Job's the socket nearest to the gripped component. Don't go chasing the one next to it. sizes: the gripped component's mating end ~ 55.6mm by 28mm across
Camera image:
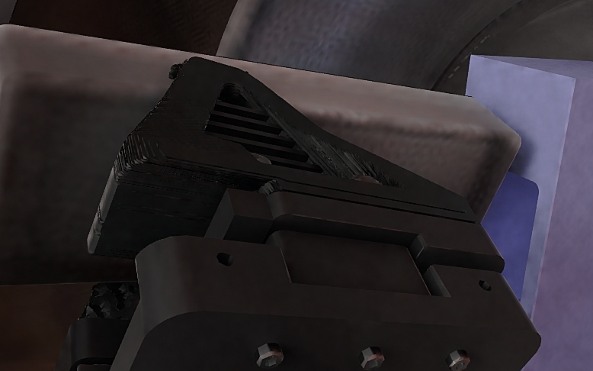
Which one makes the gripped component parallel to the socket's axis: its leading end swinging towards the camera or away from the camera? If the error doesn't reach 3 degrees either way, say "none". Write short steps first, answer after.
If it were straight, the gripped component would be seen about 54° from end-on
It's seen about 47° from end-on
Its tail end leans 54 - 47 = 7° towards the camera, so its leading end points away from the camera
=> Towards
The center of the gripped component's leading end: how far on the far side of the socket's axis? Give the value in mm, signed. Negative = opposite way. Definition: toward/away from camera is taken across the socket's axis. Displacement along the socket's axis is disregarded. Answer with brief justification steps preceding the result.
Leading end at [468, 185], socket at [496, 251]
Gap along the axis ≈ 12.9 mm
Pushed straight in, it lands at [497, 184]
Its miss has a component of 7.0 px towards the camera
Scale that way ≈ 1.75 px/mm
Offset = 7.0 / 1.75 = 4.0 mm
=> -4.0
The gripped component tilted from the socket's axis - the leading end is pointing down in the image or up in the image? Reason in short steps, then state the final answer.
Leading end at [468, 185]
50 mm back along its center line: [349, 179]
If it were straight, that would be at [340, 193]
The difference has a component of 11.8 px up in the image
At about 3.2 px/mm, that's 11.8 / 3.2 = 3.7 mm
Its tail end leans asin(3.7 / 50) = 4° that way, so its leading end points down in the image
=> Down
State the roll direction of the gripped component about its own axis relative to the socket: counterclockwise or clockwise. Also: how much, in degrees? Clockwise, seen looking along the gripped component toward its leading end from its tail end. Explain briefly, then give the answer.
Across its leading end, its midline runs from [438, 247] to [501, 118]
Matched to the socket, that would run from [451, 257] to [486, 110]
So it's rolled about 17° clockwise
=> Clockwise, 17 degrees
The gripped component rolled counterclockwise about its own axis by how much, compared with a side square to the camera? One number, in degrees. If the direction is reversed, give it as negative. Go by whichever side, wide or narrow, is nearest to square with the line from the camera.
-31
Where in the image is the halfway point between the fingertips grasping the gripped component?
[177, 156]
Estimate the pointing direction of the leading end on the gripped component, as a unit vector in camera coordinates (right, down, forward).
[0.81, 0.03, 0.59]
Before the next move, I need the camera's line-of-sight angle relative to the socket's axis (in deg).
52 degrees
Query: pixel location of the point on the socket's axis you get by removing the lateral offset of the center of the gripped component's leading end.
[467, 254]
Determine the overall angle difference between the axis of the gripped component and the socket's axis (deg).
8 degrees
